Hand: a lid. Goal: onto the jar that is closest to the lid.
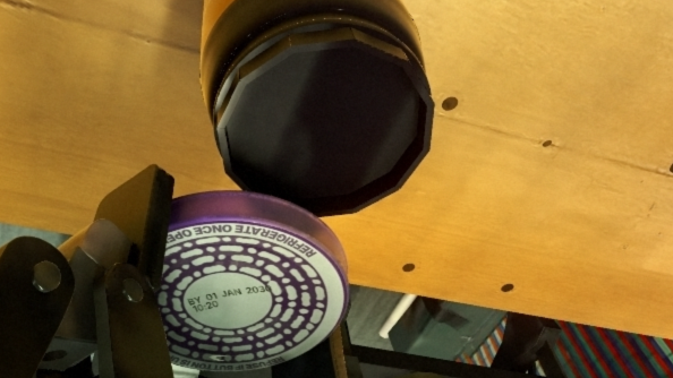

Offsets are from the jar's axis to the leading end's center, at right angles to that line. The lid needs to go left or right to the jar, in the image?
Right

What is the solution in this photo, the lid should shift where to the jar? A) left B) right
B

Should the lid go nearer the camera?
Yes
